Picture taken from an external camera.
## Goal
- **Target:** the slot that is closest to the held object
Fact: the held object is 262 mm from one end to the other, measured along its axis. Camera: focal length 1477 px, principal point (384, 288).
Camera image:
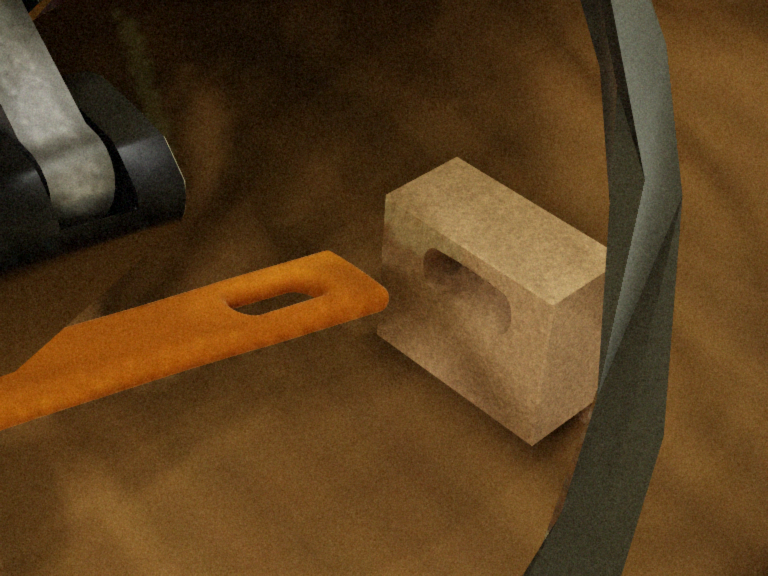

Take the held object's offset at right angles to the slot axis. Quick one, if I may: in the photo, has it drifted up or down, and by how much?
Up, 15 mm
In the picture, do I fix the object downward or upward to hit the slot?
Fix it downward in the picture.
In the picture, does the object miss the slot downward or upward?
It misses upward in the picture.
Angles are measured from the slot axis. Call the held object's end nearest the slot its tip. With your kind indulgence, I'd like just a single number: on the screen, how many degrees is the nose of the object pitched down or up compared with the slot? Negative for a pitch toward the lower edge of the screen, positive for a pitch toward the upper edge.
-9°
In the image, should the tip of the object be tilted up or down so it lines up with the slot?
up
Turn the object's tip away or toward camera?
toward
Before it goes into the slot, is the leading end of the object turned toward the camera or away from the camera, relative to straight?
away
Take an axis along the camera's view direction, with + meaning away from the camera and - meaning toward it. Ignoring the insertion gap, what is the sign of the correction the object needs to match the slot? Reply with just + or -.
-
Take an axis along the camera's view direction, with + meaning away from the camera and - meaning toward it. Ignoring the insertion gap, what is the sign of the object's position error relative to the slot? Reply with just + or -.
+
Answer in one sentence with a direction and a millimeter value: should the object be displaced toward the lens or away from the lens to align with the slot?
It should be displaced 12 mm toward the lens.
